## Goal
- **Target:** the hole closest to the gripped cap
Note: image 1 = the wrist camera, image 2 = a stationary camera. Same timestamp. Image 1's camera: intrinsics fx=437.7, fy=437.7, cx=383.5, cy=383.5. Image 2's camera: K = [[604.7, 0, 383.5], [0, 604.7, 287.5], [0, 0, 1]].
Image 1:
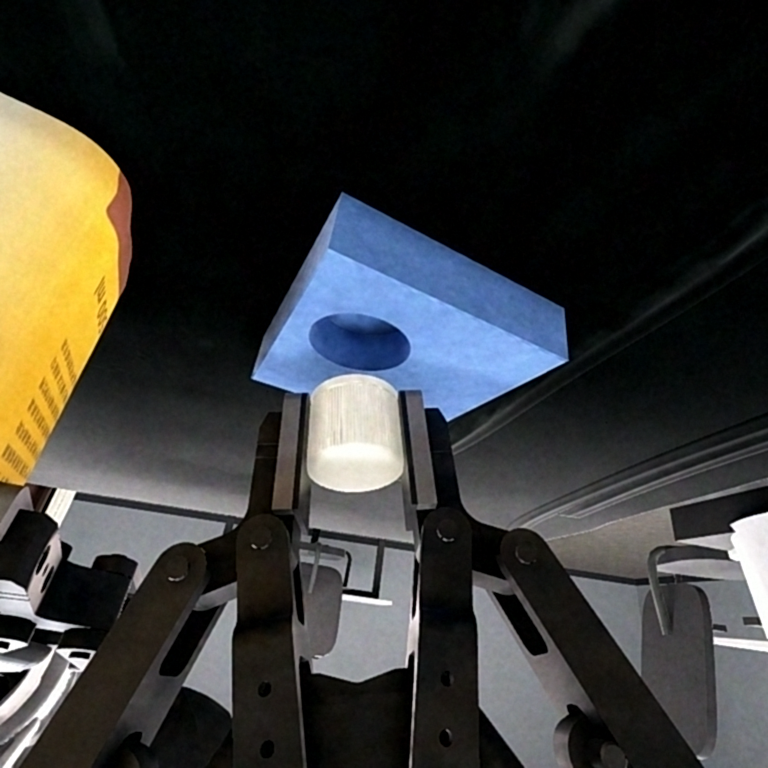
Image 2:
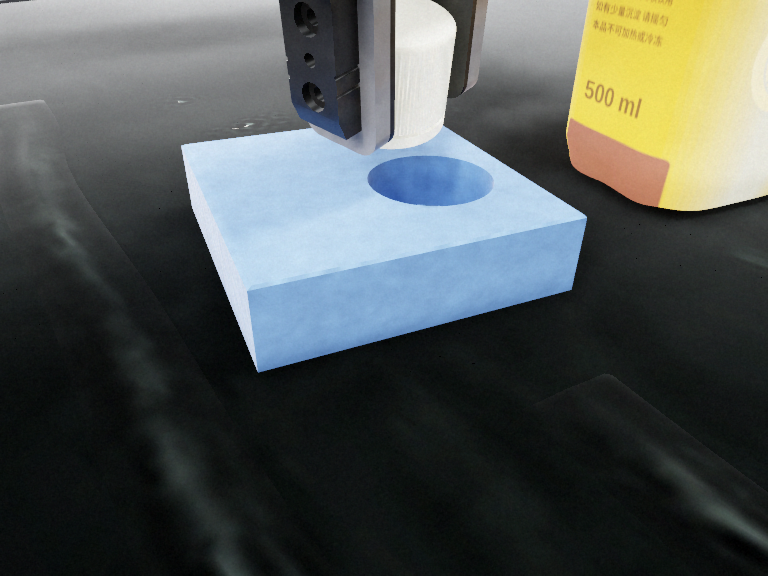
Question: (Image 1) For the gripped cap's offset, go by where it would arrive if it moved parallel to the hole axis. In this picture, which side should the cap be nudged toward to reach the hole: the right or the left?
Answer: It should be nudged toward the left.

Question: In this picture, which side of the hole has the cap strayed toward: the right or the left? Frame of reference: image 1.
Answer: It has strayed toward the right.

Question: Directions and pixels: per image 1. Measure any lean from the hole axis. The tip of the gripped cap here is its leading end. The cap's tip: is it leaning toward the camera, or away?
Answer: away

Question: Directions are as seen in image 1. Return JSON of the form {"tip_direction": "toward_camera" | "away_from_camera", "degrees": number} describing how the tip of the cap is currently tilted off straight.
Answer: {"tip_direction": "away_from_camera", "degrees": 12.5}

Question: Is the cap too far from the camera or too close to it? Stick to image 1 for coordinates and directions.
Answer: Too far from the camera, by 14.5 mm.

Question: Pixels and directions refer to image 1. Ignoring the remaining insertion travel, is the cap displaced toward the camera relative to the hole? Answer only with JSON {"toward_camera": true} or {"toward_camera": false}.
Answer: {"toward_camera": false}

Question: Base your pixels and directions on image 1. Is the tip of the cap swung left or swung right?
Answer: It's swung left.

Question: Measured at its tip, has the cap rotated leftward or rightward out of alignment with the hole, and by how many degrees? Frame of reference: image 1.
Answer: Leftward, 8.7°
